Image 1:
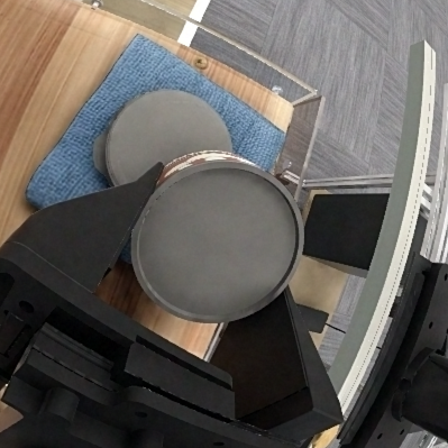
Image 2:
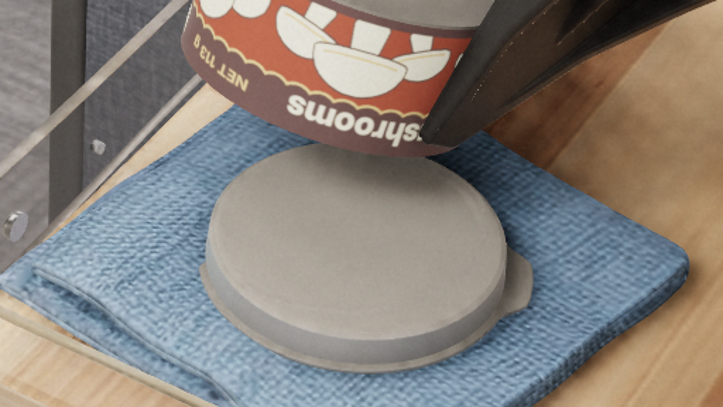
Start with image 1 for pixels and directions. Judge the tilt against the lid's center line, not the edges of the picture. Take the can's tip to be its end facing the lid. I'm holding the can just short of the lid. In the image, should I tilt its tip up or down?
Down

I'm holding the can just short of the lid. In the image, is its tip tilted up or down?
Up

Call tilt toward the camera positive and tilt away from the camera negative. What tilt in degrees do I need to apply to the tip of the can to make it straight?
+14°

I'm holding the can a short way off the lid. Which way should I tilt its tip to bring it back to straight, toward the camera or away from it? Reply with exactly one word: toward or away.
toward

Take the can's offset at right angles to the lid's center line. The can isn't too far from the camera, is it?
Yes, it is.

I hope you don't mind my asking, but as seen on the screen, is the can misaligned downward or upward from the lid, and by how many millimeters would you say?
Downward, 34.6 mm
